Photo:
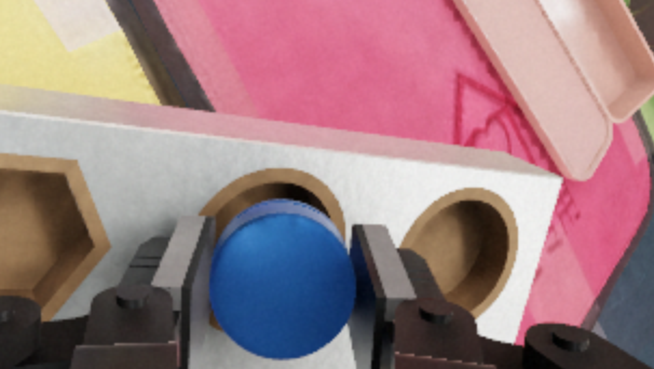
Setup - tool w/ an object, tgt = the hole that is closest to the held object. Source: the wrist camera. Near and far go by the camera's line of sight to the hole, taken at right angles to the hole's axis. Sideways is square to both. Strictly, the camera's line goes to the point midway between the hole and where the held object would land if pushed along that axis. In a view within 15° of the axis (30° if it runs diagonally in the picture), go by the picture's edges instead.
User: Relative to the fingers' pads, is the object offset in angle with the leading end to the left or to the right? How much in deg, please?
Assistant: 0°
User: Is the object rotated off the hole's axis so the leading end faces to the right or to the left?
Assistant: Right
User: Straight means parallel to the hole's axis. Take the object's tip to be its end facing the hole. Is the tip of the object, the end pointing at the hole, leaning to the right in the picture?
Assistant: Yes
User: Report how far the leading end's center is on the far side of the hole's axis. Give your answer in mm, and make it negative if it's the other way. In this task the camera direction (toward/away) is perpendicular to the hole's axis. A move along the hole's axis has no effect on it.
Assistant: -0.7
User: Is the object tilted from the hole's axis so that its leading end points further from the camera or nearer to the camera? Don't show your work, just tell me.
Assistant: Further
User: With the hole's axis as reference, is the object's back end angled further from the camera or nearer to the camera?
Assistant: Nearer
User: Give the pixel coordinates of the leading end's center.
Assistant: (281, 267)
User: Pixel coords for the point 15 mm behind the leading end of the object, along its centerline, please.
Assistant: (281, 285)
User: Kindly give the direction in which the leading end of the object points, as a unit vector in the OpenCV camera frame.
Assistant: [-0.01, 0.01, 1.00]
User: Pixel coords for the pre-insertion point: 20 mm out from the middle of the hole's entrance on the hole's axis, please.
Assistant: (307, 294)
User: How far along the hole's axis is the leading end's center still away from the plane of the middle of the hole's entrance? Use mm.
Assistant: 8.2 mm
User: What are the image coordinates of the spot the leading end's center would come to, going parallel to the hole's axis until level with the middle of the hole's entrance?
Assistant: (265, 251)
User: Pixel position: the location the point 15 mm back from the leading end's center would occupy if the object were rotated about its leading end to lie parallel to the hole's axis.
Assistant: (312, 300)
